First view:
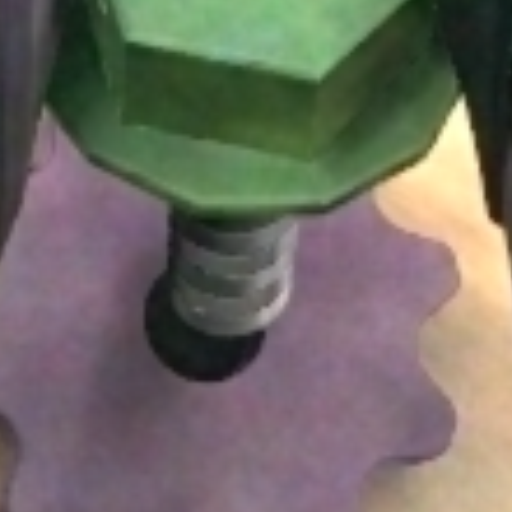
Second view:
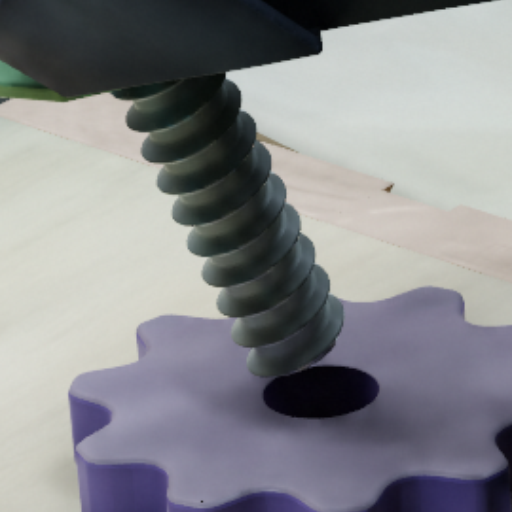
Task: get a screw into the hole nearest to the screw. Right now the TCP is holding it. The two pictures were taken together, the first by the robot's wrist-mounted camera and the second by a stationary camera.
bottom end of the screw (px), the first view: (222, 288)
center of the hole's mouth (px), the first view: (205, 319)
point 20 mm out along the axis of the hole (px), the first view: (251, 282)
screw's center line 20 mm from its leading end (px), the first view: (230, 184)
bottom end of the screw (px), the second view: (297, 352)
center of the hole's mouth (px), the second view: (321, 390)
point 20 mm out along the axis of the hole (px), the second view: (307, 216)
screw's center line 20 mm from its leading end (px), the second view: (224, 201)
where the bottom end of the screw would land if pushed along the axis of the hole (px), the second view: (300, 387)
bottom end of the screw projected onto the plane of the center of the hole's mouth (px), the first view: (214, 295)
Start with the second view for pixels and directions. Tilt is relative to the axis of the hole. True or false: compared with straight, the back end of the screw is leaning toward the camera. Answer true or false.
true
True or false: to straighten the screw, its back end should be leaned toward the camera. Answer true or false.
false
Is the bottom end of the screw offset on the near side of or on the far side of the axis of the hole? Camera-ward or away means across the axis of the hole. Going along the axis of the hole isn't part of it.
far side
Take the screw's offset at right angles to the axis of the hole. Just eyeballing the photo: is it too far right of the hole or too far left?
It's too far left.
